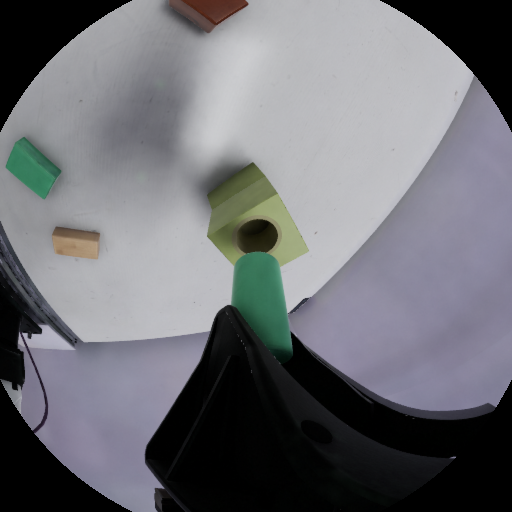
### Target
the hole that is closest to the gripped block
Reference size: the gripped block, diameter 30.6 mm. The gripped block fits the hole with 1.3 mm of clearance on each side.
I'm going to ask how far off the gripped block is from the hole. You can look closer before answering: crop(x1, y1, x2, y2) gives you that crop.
crop(170, 190, 350, 370)
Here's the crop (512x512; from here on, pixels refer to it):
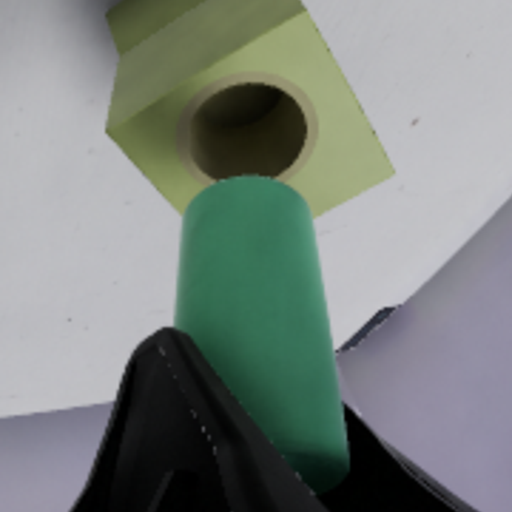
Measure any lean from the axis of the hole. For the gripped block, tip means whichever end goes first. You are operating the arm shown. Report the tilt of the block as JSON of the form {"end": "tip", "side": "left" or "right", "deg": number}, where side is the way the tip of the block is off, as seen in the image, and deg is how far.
{"end": "tip", "side": "right", "deg": 5.8}
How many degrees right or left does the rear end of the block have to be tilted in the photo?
5.8° right.
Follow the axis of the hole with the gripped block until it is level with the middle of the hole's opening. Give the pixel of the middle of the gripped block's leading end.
(233, 150)
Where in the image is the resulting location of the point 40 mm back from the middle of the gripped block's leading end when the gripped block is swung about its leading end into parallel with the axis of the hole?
(273, 364)
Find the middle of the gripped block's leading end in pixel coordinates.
(246, 223)
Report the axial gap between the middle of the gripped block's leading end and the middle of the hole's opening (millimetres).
31.4 mm
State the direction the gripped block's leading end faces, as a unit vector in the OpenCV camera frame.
[-0.02, -0.64, 0.77]
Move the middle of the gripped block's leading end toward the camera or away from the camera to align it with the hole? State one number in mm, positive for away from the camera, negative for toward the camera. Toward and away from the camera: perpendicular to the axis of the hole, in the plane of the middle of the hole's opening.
-3.3
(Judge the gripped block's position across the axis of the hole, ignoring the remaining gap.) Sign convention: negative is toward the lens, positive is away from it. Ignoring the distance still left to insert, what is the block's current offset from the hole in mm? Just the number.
3.3
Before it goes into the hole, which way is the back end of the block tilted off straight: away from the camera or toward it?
The back end is tilted 2.4° away from the camera.
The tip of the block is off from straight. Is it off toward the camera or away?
toward
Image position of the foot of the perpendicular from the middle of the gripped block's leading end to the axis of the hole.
(264, 208)
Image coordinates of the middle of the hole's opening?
(247, 137)
